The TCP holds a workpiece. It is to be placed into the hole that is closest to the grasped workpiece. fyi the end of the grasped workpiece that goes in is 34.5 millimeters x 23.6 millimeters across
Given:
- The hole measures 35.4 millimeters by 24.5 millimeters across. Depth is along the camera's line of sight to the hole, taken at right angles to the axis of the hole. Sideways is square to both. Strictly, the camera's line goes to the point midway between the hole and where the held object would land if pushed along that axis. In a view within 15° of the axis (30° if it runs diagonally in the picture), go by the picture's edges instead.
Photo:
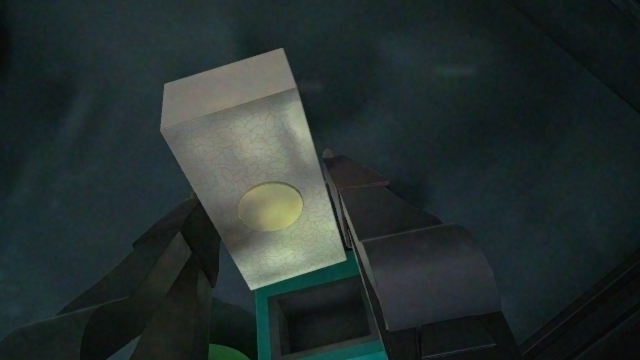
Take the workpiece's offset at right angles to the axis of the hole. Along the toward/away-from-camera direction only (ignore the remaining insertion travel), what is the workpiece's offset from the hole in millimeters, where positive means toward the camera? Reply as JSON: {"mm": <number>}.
{"mm": -8.8}

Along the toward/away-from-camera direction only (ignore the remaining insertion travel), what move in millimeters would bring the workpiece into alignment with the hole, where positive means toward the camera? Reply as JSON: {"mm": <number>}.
{"mm": 8.8}

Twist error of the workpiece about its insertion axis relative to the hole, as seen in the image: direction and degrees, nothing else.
counterclockwise 4.7°

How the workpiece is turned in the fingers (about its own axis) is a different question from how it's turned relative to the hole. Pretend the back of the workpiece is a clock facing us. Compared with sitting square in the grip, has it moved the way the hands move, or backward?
It has moved backward, 5.8°.

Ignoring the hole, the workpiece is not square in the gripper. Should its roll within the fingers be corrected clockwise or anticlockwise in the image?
Clockwise

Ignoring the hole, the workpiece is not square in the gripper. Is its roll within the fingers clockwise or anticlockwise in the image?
Anticlockwise

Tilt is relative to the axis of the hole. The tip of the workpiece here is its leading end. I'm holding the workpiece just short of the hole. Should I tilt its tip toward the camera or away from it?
Away from the camera.
